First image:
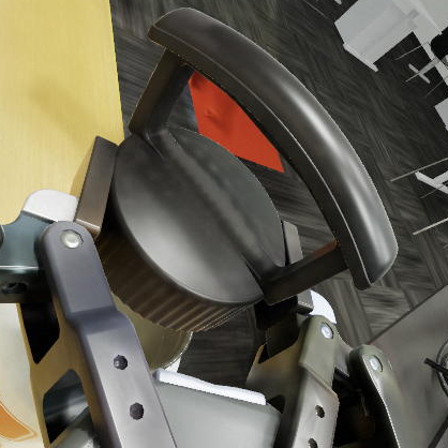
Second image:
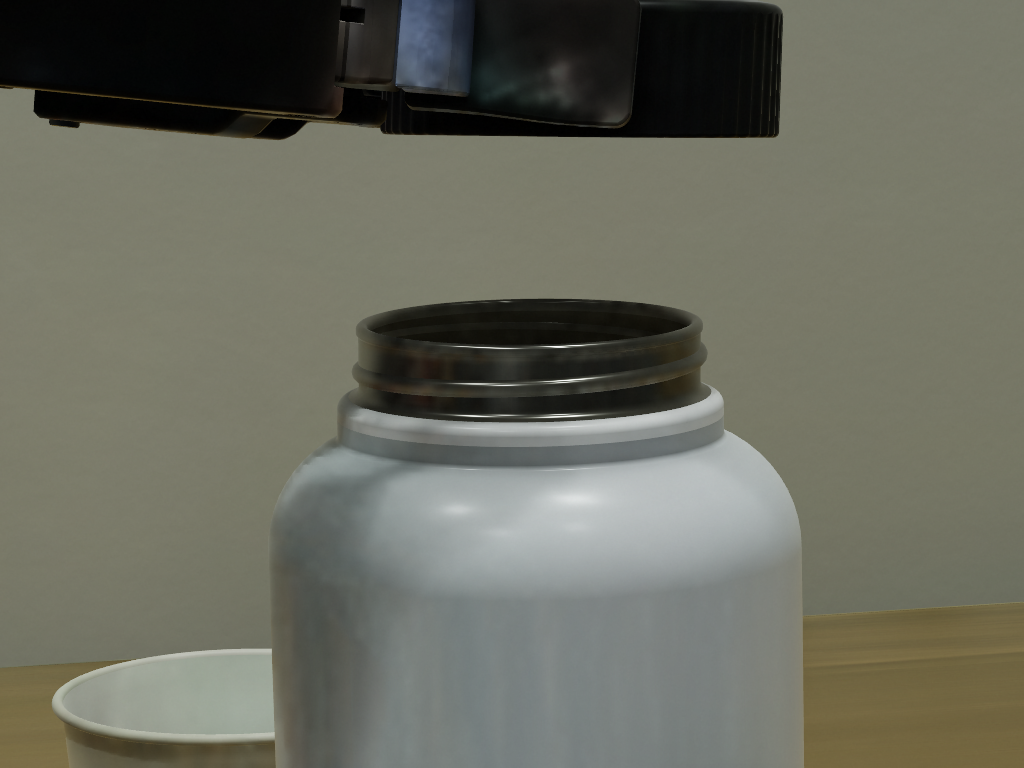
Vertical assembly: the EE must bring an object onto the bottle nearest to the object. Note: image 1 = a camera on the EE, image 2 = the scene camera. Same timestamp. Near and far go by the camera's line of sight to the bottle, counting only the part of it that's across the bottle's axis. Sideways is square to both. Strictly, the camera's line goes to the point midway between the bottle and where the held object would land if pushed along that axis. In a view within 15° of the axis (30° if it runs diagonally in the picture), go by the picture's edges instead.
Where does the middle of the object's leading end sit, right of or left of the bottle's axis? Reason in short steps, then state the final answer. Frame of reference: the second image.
Leading end at x=579, y=136, bottle at x=529, y=320
Gap along the axis ≈ 30.9 mm
Pushed straight on, it lands at x=581, y=315
Its miss has a component of 51.9 px right
Scale that way ≈ 5.83 px/mm
Offset = 51.9 / 5.83 = 8.9 mm
Answer: right
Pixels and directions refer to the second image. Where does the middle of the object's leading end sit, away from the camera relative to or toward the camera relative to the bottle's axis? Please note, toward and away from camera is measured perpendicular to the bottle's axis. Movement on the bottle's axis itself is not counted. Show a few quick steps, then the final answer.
The second image: leading end at x=579, y=136, bottle at x=529, y=320
The first image: leading end at x=173, y=239, bottle at x=139, y=296
Let g be the gap along the axis, d the offset away from the second image's camera, and s the offset to the right in the second image
s ≈ 8.9 mm
In the second image it looks 31.4 mm out along the axis: 0.99 g + 0.14 d = 31.4
In the first image it looks -10.4 mm across the axis (down is positive): -0.71 d - 0.71 s = -10.4
Solving: g = 30.9 mm, d = 5.7 mm
Answer: away
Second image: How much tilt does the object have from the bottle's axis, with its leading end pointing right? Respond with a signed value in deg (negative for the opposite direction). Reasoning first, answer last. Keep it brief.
Leading end at x=579, y=136
10 mm back along its center line: x=580, y=77
If it were straight, that would be at x=579, y=77
The difference has a component of 1.3 px right
At about 5.86 px/mm, that's 1.3 / 5.86 = 0.2 mm
Its rear end leans asin(0.2 / 10) = 1° that way, so its leading end points left
Answer: -1
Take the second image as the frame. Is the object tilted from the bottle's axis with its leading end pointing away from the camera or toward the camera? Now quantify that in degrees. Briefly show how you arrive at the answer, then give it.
If it were straight, the object would be seen about 85° from end-on
It's seen about 90° from end-on
Its rear end leans 90 - 85 = 5° away from the camera, so its leading end points toward the camera
Answer: 5 degrees toward
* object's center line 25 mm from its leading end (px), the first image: x=212, y=202
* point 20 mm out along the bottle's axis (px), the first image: x=167, y=277
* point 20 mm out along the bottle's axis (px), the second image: x=527, y=204
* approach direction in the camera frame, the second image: [0.01, 0.99, 0.16]
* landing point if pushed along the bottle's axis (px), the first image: x=129, y=272
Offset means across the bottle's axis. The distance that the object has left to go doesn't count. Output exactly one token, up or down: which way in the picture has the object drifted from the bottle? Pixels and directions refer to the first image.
up
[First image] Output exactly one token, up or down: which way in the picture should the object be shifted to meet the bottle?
down
